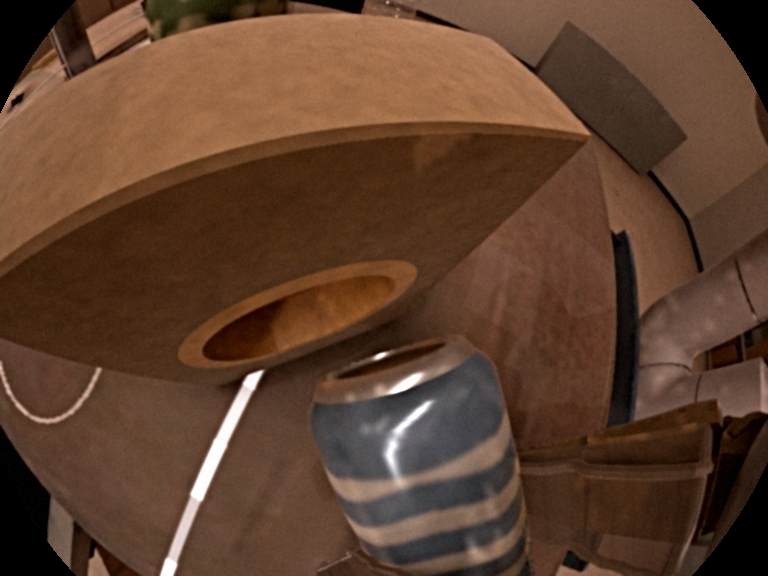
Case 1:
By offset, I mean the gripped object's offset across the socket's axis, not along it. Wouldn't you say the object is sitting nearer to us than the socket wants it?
No

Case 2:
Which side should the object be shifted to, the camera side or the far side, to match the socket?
The camera side, 3.8 mm.

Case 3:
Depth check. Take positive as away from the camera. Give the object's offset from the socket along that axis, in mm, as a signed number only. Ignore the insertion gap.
+3.8

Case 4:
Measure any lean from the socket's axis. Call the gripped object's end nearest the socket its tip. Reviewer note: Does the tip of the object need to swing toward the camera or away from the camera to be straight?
The tip needs to swing 8° away from the camera.

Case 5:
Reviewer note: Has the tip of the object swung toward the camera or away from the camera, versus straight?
The tip has swung 8° toward the camera.

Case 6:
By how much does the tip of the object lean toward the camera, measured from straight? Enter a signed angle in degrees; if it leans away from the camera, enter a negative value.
8°

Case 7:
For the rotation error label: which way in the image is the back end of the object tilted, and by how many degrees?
Left, 6°

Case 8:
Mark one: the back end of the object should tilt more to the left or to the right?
right

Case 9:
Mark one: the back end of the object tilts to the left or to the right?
left

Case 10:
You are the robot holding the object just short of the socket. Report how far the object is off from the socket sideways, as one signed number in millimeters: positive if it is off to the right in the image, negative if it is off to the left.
+18.2 mm
